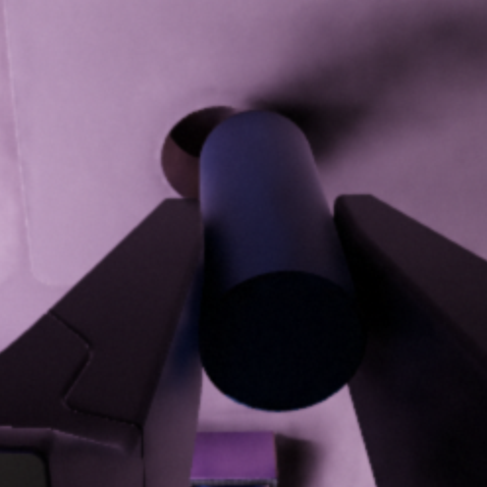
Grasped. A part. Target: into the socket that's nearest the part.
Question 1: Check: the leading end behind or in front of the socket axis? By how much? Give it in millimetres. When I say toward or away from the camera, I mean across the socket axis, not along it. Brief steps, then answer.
Leading end at x=255, y=162, socket at x=220, y=159
Gap along the axis ≈ 4.4 mm
Pushed straight in, it lands at x=253, y=146
Its miss has a component of 9.7 px toward the viewer
Scale that way ≈ 5.87 px/mm
Offset = 9.7 / 5.87 = 1.7 mm
Answer: in front, 1.7 mm

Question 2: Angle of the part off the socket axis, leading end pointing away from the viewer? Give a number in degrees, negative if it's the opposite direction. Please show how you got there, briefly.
If it were straight, the part would be seen about 31° from end-on
It's seen about 21° from end-on
Its rear end leans 31 - 21 = 10° toward the viewer, so its leading end points away from the viewer
Answer: 10

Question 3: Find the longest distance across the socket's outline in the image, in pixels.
117 px

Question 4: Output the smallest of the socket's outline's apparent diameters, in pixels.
99 px

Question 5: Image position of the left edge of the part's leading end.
x=199, y=166
